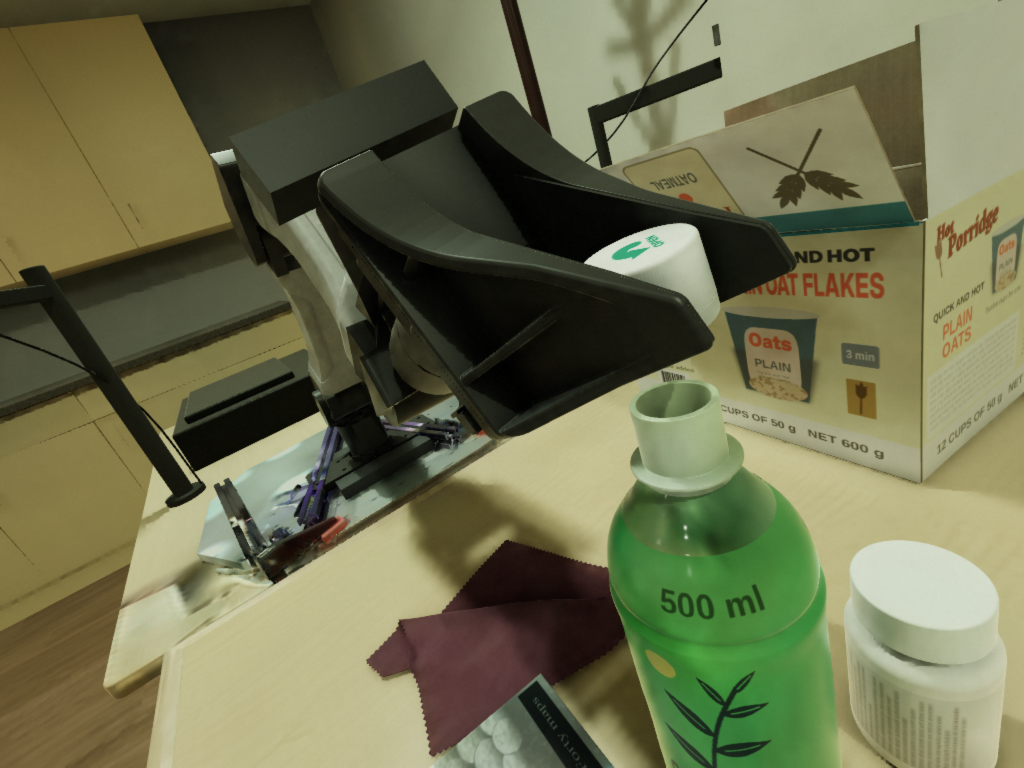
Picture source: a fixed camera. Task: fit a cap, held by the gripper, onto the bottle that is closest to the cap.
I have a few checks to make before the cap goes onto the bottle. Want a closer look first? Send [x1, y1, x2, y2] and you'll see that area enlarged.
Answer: [490, 190, 790, 490]
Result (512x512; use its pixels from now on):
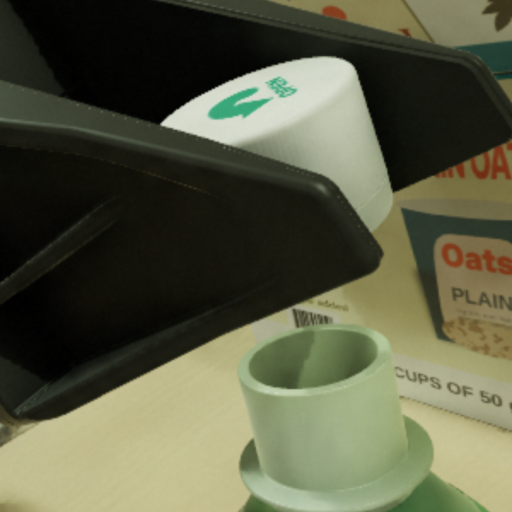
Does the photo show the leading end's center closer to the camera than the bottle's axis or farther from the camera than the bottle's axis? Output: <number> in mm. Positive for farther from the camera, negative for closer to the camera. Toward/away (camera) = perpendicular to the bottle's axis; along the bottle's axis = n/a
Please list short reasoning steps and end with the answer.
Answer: Leading end at x=285, y=225, bottle at x=311, y=356
Gap along the axis ≈ 25.4 mm
Pushed straight on, it lands at x=316, y=368
Its miss has a component of 12.6 px closer to the camera
Scale that way ≈ 2.78 px/mm
Offset = 12.6 / 2.78 = 4.5 mm
So: -4.5
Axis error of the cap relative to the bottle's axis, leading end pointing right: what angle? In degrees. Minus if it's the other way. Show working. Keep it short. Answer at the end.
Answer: Leading end at x=285, y=225
20 mm back along its center line: x=247, y=105
If it were straight, that would be at x=259, y=96
The difference has a component of 13.1 px left
At about 7.29 px/mm, that's 13.1 / 7.29 = 1.8 mm
Its top leans asin(1.8 / 20) = 5° that way, so its leading end points right
So: 5
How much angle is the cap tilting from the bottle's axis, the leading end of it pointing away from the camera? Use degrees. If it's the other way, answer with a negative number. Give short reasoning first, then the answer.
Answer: If it were straight, the cap would be seen about 72° from end-on
It's seen about 65° from end-on
Its top leans 72 - 65 = 7° closer to the camera, so its leading end points farther from the camera
So: 7
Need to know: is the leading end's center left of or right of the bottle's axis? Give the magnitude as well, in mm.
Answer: 0.4 mm right
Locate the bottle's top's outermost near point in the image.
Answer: x=318, y=392
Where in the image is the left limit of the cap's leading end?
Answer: x=189, y=255
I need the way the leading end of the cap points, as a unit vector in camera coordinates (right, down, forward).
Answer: [0.41, 0.80, 0.43]
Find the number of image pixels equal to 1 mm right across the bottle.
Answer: 6.2
